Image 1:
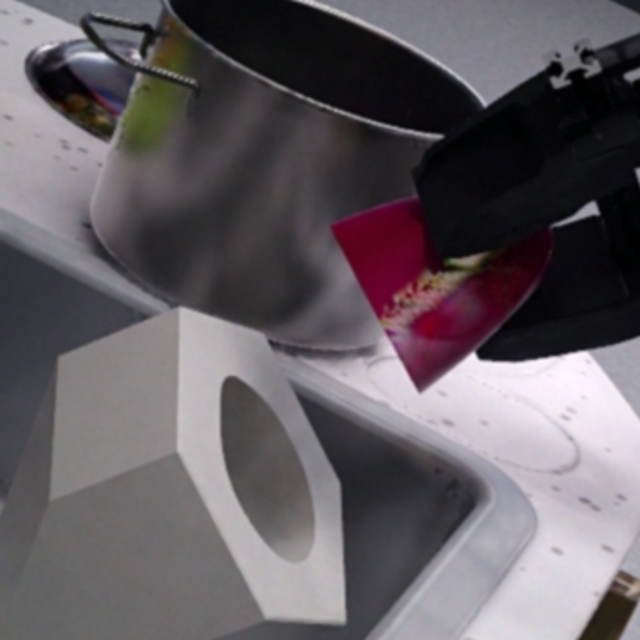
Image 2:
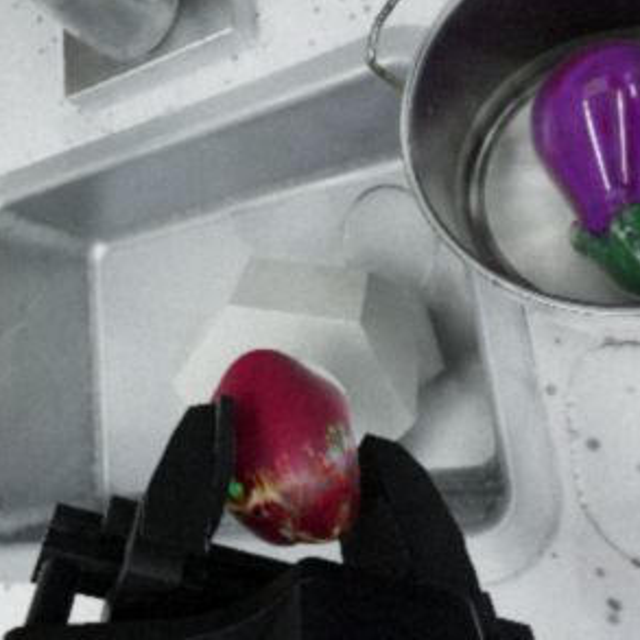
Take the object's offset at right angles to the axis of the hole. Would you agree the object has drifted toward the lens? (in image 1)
No
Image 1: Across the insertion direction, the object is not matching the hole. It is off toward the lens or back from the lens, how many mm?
Back from the lens, 9.2 mm.
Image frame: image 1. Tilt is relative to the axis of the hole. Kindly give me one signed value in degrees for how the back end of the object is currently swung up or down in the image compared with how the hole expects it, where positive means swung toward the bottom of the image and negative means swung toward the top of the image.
-7°
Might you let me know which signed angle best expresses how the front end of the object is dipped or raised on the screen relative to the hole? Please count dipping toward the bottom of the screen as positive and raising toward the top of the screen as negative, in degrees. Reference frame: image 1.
+7°
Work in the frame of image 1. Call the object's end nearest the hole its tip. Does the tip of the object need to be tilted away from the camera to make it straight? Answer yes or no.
yes
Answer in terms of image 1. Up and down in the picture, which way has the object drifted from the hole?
Up
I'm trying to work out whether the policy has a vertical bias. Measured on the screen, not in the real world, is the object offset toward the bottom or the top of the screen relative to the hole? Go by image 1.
Top
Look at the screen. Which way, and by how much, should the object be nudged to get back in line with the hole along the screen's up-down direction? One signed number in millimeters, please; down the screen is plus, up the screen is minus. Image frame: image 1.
+24.4 mm
